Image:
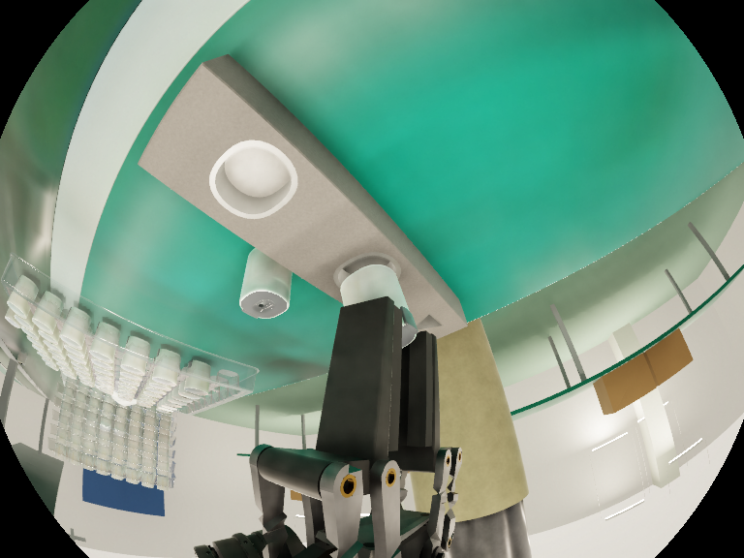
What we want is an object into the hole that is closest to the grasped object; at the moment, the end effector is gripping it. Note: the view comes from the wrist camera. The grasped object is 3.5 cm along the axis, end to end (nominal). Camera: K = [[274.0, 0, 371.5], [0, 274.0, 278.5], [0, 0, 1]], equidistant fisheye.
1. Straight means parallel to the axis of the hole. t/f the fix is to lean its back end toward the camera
false
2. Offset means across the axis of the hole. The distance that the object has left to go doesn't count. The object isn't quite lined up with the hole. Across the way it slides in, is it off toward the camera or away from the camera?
toward
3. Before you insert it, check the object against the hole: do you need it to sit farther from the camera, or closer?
Farther
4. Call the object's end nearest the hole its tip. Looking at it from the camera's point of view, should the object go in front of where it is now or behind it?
behind
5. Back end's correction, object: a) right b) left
b
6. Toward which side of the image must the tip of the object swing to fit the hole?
Right
